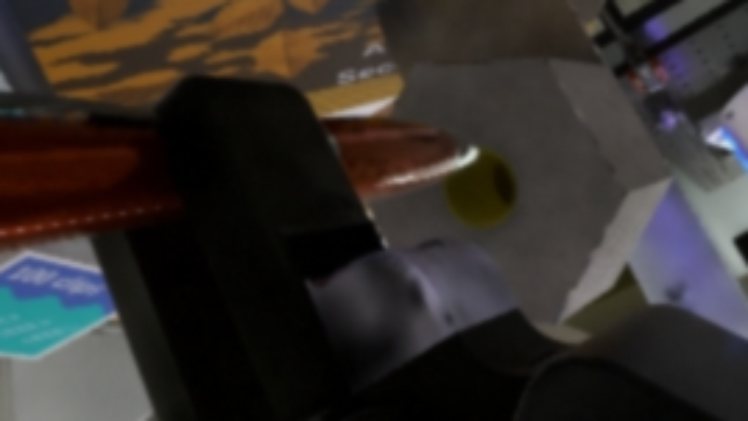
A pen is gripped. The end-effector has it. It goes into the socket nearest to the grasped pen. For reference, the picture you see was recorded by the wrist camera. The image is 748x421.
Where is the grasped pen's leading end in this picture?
(470, 150)
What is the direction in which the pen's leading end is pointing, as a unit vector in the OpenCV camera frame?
[0.52, 0.09, 0.85]
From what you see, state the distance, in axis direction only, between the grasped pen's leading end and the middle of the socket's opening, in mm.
15
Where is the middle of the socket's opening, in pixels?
(479, 187)
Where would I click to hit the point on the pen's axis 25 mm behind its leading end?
(406, 154)
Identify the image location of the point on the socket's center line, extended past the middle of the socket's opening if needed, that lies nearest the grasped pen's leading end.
(448, 194)
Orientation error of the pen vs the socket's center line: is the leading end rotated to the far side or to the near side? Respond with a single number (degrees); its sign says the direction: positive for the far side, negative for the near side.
-1
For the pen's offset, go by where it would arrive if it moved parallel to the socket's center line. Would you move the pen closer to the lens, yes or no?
No
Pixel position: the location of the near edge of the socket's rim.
(513, 182)
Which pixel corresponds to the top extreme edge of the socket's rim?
(472, 151)
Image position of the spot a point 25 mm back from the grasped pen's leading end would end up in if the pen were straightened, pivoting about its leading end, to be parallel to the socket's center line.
(408, 157)
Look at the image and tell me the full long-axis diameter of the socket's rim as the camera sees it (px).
73
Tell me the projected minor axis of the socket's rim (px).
66
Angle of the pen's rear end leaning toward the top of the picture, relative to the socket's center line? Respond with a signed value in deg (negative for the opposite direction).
1
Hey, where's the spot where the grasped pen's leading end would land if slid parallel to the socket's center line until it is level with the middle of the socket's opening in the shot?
(499, 147)
